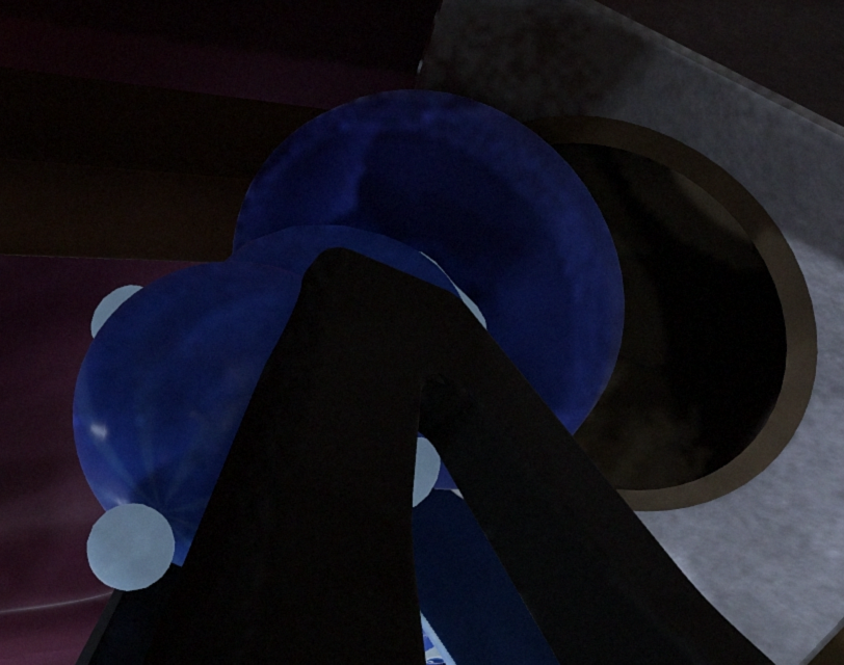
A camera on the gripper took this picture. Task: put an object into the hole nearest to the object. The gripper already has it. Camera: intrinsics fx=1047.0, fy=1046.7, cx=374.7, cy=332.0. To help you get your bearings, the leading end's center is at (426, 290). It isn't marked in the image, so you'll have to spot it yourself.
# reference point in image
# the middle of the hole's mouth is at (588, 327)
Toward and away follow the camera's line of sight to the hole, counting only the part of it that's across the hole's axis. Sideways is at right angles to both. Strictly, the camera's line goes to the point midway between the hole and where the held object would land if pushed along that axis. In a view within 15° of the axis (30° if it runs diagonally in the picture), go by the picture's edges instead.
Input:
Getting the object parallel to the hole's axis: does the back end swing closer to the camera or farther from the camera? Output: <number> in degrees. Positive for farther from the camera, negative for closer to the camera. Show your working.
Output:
Leading end at (426, 290)
50 mm back along its center line: (155, 515)
If it were straight, that would be at (108, 540)
The difference has a component of 46.5 px closer to the camera
At about 7.08 px/mm, that's 46.5 / 7.08 = 6.6 mm
Its back end leans asin(6.6 / 50) = 8° that way, so its leading end points farther from the camera
So: 8
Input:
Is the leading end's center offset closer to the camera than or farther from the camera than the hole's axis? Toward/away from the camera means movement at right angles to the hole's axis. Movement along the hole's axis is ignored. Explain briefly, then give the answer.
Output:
Leading end at (426, 290), hole at (588, 327)
Gap along the axis ≈ 15.3 mm
Pushed straight in, it lands at (488, 241)
Its miss has a component of 14.3 px farther from the camera
Scale that way ≈ 6.8 px/mm
Offset = 14.3 / 6.8 = 2.1 mm
So: farther
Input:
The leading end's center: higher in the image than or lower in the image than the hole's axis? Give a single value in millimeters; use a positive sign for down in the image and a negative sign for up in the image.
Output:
-16.0
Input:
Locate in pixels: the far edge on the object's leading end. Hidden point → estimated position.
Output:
(319, 400)
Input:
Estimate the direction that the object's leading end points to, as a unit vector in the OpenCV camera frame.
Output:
[0.44, -0.37, 0.82]
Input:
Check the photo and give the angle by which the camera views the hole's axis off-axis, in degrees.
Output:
34
